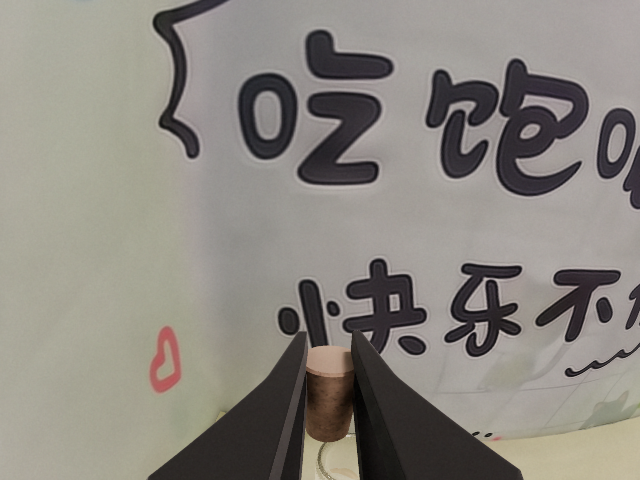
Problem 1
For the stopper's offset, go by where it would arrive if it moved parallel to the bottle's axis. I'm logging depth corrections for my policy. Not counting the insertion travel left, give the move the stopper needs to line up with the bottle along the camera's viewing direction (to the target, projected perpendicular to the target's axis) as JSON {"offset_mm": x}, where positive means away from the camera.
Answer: {"offset_mm": -2.6}

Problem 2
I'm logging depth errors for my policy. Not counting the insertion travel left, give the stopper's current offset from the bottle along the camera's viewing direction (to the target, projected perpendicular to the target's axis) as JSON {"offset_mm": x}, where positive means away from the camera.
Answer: {"offset_mm": 2.6}

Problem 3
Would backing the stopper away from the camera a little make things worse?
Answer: Yes

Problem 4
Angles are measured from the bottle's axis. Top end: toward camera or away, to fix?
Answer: toward

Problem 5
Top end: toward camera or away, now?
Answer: away

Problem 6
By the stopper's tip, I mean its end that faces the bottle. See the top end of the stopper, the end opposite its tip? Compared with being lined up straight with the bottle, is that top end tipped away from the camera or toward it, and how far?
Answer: Away from the camera, 22 degrees.

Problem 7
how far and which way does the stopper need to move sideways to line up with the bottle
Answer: 11.4 mm right

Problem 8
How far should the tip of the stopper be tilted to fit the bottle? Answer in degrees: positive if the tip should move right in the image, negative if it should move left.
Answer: -4°

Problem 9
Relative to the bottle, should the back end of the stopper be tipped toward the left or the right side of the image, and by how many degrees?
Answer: Toward the right side, 4 degrees

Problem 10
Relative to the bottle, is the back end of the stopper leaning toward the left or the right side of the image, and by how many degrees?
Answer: Toward the left side, 4 degrees
